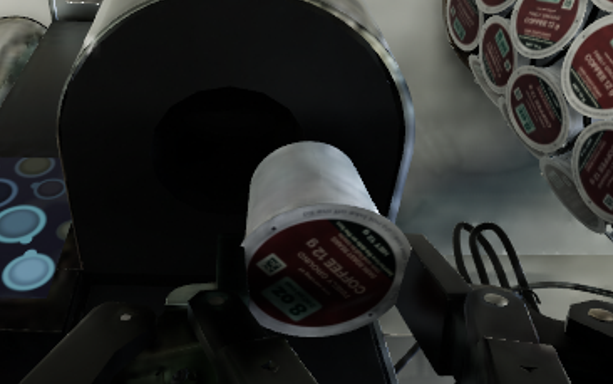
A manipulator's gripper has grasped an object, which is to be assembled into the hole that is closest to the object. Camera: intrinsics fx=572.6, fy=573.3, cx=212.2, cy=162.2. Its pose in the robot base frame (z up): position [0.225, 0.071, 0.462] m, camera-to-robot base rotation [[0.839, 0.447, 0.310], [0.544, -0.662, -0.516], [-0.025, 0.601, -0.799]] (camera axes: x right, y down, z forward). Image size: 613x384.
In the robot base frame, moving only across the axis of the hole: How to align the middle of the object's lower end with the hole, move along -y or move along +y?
-y
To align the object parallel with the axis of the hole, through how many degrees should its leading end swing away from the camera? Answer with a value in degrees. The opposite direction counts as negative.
-4
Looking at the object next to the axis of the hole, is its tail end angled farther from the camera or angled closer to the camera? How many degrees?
Closer, 4°
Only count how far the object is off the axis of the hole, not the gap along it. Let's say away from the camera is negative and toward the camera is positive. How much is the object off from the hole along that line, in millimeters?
-6.8 mm
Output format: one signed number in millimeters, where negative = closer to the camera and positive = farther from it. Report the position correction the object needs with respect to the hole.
-6.8
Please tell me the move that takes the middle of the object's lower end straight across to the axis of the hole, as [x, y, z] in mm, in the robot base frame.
[-23.6, -10.6, 0.0]
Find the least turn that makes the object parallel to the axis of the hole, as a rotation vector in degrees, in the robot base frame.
[3, 2, 0]
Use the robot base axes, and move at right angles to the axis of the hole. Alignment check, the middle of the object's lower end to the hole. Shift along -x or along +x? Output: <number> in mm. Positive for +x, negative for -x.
-23.6
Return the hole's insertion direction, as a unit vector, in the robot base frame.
[0.00, 0.00, -1.00]
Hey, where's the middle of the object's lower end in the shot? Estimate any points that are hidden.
x=302, y=183
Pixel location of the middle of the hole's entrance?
x=228, y=155
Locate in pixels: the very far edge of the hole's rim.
x=235, y=214
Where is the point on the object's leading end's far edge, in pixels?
x=304, y=223
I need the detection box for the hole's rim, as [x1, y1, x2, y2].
[150, 87, 307, 214]
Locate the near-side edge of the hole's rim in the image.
x=219, y=86
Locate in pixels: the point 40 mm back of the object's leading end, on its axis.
x=318, y=264
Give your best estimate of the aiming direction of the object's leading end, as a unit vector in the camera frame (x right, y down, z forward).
[0.02, -0.55, 0.84]
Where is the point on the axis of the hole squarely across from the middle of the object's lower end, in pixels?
x=228, y=173
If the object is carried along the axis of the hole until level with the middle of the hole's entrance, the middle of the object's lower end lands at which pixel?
x=299, y=165
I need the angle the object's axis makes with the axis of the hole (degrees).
4°
